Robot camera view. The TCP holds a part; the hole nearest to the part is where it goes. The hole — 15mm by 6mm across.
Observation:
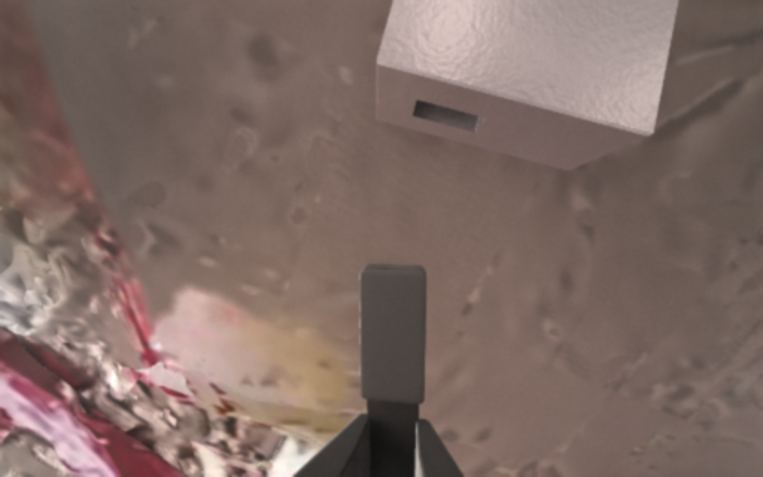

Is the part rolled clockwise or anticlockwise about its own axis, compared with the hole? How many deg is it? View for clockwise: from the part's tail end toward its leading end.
7° anticlockwise
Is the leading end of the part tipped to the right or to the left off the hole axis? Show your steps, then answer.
Leading end at (393, 266)
30 mm back along its center line: (392, 395)
If it were straight, that would be at (356, 408)
The difference has a component of 32.7 px to the right
At about 4.65 px/mm, that's 32.7 / 4.65 = 7.0 mm
Its tail end leans asin(7.0 / 30) = 13° that way, so its leading end points to the left
Final answer: Left
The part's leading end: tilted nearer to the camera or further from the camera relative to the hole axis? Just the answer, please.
Nearer
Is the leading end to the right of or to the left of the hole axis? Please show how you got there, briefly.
Leading end at (393, 266), hole at (447, 117)
Gap along the axis ≈ 34.3 mm
Pushed straight in, it lands at (431, 117)
Its miss has a component of 15.1 px to the left
Scale that way ≈ 4.56 px/mm
Offset = 15.1 / 4.56 = 3.3 mm
Final answer: Left
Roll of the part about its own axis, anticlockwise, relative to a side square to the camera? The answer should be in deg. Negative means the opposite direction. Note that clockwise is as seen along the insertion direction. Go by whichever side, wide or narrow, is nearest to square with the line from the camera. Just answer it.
4
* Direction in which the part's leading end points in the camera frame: [0.00, -0.99, -0.12]
